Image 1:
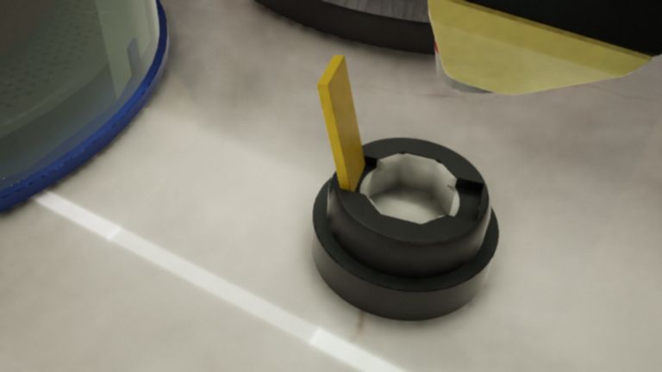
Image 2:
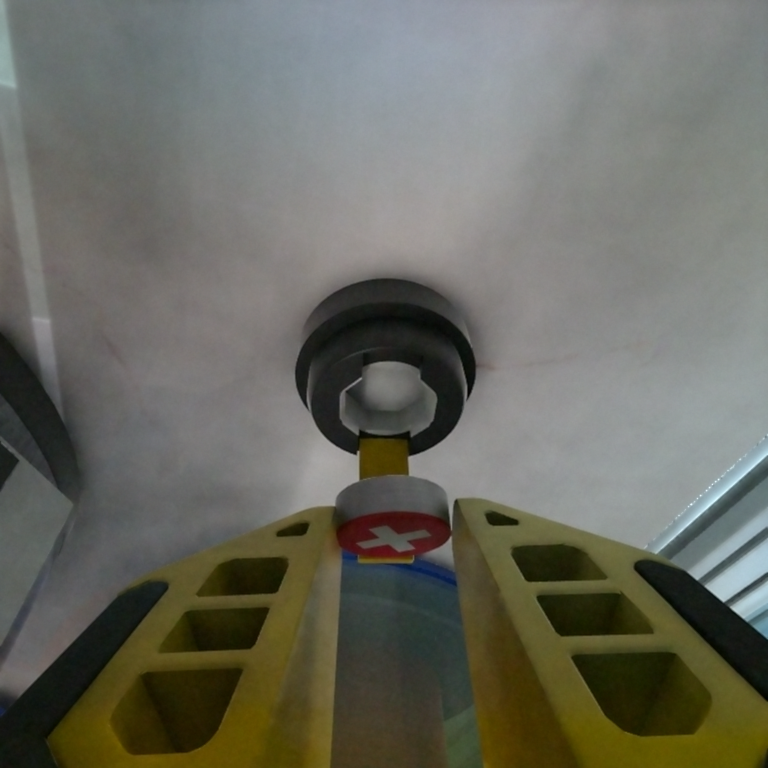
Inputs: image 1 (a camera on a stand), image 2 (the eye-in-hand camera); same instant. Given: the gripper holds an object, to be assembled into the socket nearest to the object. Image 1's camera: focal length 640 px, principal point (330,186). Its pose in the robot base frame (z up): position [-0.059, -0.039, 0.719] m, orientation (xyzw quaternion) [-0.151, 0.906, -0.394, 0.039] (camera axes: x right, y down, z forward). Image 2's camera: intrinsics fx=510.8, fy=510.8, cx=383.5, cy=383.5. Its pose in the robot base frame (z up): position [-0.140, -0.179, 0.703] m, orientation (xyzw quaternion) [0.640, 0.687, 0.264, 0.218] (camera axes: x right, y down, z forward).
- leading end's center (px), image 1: (486,67)
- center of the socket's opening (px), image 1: (418,187)
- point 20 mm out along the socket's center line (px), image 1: (429,128)
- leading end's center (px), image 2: (391,499)
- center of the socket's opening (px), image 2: (388,403)
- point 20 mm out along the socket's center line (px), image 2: (391,460)
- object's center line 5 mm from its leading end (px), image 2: (392,524)
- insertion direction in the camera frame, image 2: [-0.04, -0.64, 0.76]
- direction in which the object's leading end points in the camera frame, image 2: [-0.04, -0.80, 0.59]
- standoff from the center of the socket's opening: 38.6 mm
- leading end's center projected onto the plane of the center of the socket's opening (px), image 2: (383,375)
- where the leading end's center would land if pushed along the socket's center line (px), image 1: (455,191)
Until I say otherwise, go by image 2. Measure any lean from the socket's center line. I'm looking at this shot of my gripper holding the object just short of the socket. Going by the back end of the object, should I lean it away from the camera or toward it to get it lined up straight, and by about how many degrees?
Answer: Toward the camera, 13°
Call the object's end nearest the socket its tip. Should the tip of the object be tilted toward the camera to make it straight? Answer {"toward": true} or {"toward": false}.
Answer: {"toward": false}
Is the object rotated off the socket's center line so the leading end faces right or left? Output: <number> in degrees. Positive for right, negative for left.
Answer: 1
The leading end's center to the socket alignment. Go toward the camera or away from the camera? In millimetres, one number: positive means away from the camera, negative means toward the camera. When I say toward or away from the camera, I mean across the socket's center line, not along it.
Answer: 9.8
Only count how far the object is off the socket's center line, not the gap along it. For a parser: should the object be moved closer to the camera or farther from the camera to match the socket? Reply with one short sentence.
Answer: It should be moved farther from the camera.
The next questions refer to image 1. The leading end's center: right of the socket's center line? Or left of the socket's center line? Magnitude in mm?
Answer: 9.7 mm right
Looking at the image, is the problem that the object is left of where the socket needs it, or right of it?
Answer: It's right of it.
